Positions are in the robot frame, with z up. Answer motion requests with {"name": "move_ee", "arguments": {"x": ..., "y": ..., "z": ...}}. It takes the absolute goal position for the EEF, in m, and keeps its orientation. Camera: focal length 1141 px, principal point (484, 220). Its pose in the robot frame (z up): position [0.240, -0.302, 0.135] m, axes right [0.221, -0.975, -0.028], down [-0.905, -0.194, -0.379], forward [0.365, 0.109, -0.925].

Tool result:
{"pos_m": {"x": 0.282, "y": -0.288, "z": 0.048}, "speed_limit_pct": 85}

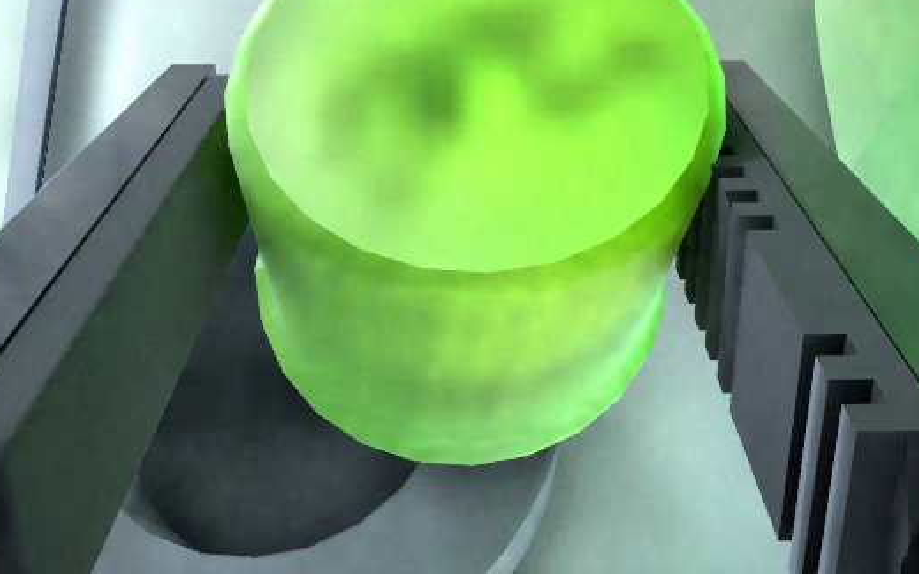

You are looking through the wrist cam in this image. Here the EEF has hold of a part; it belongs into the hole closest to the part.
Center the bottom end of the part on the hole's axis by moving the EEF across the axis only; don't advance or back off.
{"name": "move_ee", "arguments": {"x": 0.272, "y": -0.270, "z": 0.048}}

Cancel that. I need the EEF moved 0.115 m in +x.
{"name": "move_ee", "arguments": {"x": 0.397, "y": -0.288, "z": 0.048}}
